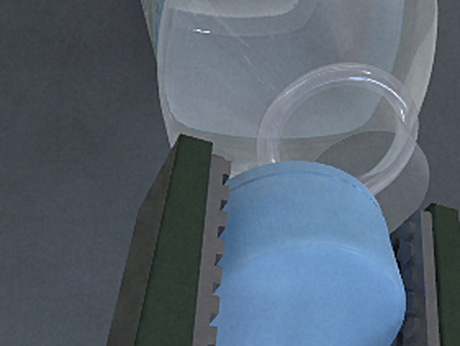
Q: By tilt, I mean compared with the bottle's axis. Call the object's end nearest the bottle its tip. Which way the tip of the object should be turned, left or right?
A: It should be turned to the left.

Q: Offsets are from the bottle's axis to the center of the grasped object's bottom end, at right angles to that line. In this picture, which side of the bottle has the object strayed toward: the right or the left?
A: It has strayed toward the left.

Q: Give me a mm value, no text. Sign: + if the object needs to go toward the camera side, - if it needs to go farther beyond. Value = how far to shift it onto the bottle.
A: -11.0
